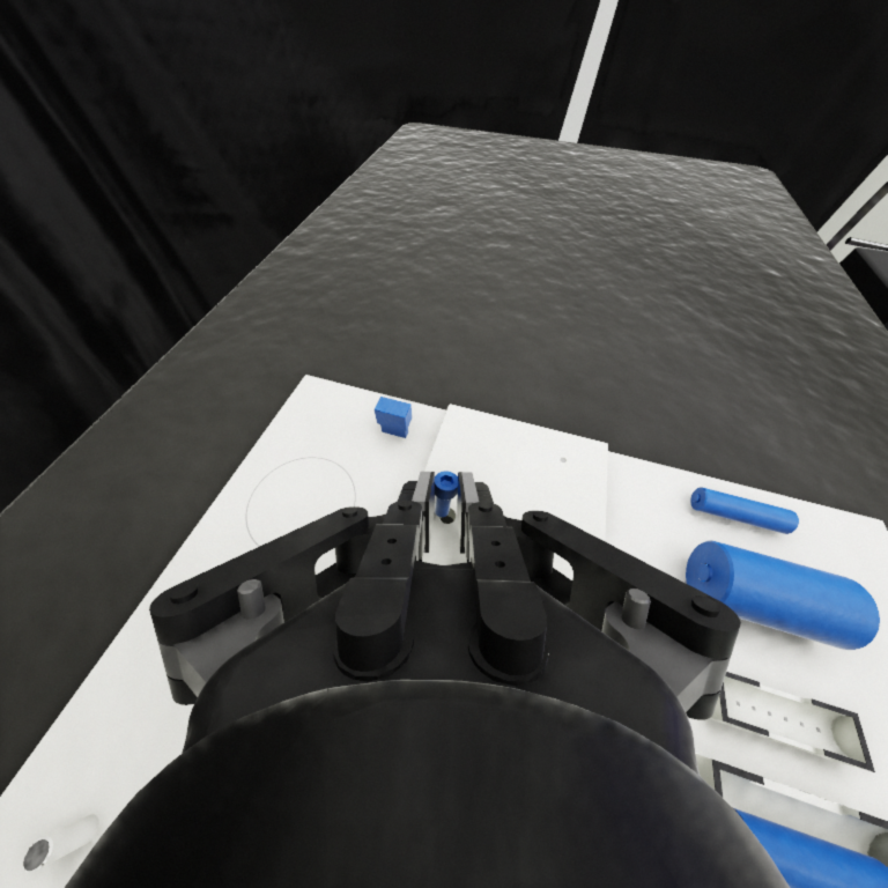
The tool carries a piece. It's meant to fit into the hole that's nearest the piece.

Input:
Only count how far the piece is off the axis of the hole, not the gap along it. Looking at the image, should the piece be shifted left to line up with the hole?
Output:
No
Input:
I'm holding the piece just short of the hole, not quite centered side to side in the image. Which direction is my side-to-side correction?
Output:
Rightward.
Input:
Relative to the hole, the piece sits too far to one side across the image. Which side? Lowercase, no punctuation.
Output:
left
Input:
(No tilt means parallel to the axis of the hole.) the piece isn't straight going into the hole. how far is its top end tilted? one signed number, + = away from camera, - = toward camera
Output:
+12°
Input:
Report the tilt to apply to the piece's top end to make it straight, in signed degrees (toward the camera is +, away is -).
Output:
+12°
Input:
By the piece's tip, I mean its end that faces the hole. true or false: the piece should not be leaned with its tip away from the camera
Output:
false
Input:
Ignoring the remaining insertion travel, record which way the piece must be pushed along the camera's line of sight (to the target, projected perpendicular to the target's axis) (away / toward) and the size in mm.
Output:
Toward, 1 mm
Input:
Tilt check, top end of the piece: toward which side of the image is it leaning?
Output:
Right
